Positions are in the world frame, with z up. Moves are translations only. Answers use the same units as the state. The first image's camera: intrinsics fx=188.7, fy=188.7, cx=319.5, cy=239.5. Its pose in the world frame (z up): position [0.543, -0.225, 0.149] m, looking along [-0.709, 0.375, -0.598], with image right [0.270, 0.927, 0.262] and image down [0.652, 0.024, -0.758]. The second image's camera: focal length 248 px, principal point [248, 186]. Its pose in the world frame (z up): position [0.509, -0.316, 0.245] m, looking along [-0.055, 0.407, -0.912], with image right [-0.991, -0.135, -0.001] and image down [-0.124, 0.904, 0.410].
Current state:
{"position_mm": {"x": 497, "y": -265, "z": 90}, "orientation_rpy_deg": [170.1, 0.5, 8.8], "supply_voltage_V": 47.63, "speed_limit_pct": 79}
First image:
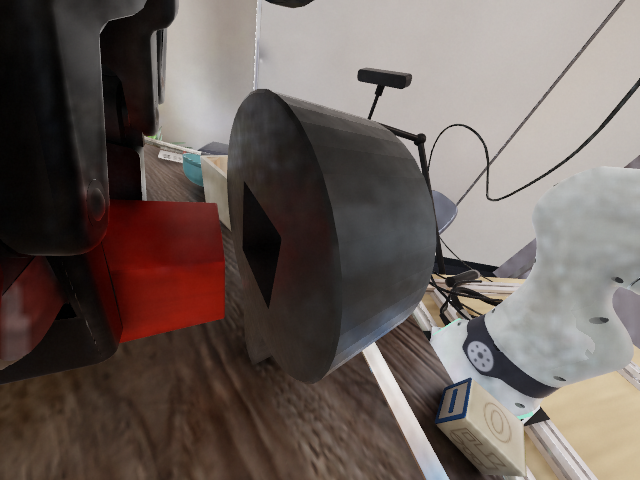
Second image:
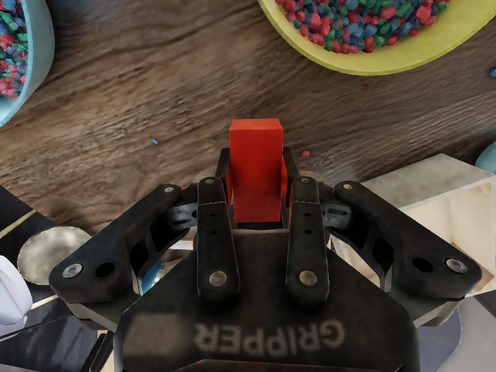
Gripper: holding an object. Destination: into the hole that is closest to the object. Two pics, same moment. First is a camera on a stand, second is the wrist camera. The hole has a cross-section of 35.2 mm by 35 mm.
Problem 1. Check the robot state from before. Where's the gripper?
{"x": 497, "y": -265, "z": 90}
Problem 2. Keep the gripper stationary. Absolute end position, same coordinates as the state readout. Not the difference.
{"x": 497, "y": -265, "z": 90}
